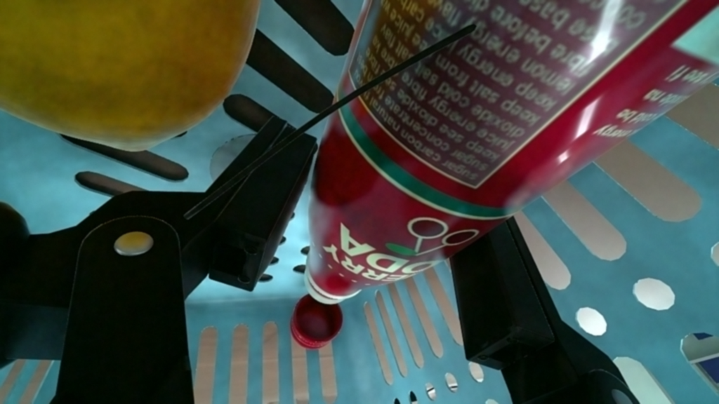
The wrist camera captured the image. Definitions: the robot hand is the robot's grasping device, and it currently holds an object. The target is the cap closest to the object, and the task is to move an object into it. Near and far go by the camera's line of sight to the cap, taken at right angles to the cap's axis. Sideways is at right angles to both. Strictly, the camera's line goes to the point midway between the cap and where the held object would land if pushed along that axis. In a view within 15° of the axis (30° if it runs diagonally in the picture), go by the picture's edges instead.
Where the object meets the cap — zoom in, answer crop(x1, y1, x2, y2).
crop(170, 84, 490, 404)
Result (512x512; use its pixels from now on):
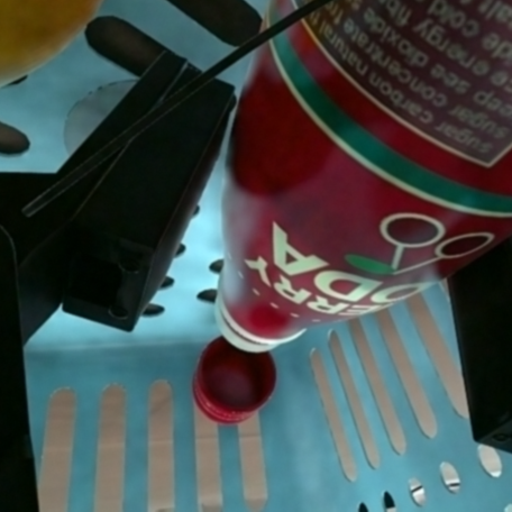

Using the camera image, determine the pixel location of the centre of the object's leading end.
(255, 309)

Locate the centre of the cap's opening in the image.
(238, 370)

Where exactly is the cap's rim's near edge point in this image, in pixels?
(219, 403)

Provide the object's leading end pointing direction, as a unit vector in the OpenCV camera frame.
[-0.32, 0.53, 0.78]

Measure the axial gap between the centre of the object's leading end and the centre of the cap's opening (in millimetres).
38.6 mm

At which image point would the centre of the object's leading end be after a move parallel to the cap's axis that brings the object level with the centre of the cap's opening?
(229, 355)

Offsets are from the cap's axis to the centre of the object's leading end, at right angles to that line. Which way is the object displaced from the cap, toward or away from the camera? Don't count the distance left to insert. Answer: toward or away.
away

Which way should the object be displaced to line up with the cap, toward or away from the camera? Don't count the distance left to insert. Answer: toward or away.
toward

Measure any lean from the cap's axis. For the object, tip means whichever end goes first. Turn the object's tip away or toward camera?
toward

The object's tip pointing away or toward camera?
away
